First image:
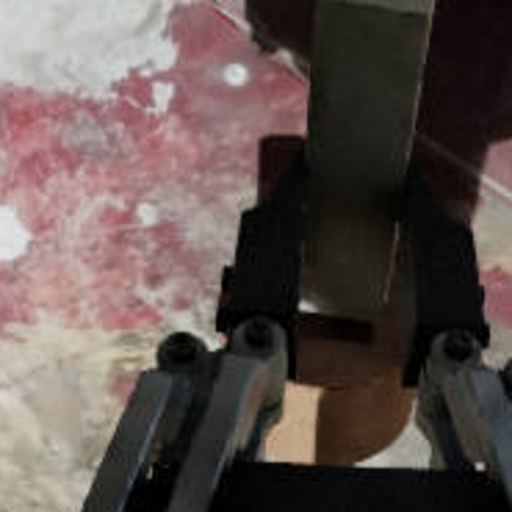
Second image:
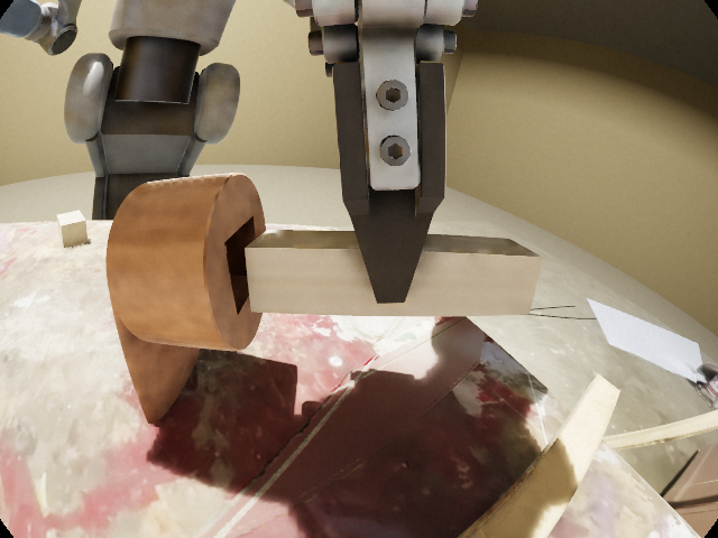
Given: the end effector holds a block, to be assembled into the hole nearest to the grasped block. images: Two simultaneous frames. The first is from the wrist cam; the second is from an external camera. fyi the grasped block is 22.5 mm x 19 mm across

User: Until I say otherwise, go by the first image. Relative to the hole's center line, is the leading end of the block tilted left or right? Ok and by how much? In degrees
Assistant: 1 deg left
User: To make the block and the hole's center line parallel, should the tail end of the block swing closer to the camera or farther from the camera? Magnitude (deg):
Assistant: 1 deg closer
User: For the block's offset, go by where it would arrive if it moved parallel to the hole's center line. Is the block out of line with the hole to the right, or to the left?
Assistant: right
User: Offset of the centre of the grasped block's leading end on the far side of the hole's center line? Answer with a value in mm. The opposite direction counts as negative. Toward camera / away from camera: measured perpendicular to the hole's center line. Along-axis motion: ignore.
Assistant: -0.6
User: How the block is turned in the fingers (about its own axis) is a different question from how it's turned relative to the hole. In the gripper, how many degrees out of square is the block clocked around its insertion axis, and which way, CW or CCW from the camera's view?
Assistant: 9° CW
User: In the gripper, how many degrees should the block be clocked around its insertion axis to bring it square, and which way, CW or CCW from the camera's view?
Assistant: 9° CCW
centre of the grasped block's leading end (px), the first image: x=344, y=292
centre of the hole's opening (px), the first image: x=323, y=307
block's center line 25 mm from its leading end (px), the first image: x=352, y=217
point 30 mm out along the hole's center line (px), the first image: x=329, y=219
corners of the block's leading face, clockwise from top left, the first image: x=310, y=263, x=391, y=277, x=381, y=324, x=295, y=309
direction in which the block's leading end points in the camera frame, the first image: [-0.13, 0.76, 0.64]
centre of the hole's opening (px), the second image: x=245, y=261
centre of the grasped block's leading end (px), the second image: x=259, y=267
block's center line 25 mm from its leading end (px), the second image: x=340, y=269
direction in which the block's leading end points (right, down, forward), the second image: [-1.00, -0.02, -0.03]
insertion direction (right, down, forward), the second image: [-1.00, -0.01, -0.03]
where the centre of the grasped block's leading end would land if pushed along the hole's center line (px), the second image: x=239, y=267
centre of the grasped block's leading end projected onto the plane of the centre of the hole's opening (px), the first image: x=343, y=310
